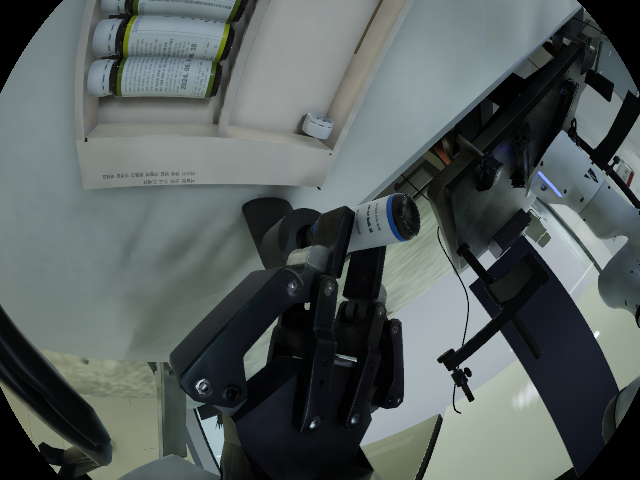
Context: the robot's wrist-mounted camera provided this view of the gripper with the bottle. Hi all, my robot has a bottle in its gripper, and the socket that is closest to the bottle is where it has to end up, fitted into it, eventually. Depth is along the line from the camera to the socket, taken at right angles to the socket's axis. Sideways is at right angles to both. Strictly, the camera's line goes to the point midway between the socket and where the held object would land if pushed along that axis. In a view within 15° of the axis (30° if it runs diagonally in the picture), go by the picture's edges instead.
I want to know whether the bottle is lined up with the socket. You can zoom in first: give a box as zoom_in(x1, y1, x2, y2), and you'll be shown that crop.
zoom_in(230, 130, 410, 310)
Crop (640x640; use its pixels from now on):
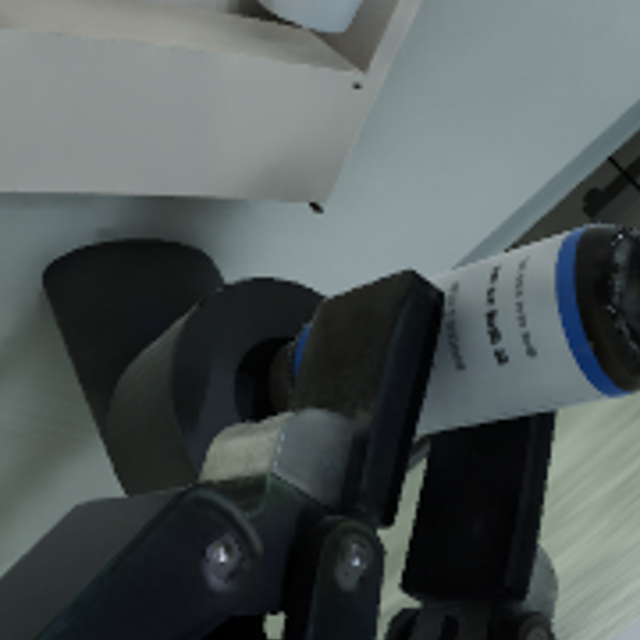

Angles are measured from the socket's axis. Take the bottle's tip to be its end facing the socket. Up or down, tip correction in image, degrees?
Down 9°

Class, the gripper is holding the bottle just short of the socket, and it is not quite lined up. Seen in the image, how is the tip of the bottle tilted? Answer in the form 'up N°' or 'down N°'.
up 9°

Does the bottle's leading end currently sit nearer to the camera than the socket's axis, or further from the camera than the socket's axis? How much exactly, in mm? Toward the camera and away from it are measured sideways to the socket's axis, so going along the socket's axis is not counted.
2 mm nearer

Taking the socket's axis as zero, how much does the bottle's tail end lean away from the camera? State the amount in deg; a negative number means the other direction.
5

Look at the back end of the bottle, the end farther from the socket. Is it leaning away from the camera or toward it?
Away
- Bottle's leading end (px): (306, 388)
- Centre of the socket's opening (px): (291, 397)
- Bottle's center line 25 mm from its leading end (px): (404, 363)
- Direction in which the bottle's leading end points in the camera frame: [-0.66, 0.17, 0.73]
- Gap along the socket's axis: 9 mm
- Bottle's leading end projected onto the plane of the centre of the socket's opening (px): (283, 400)
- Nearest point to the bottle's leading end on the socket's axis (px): (314, 385)
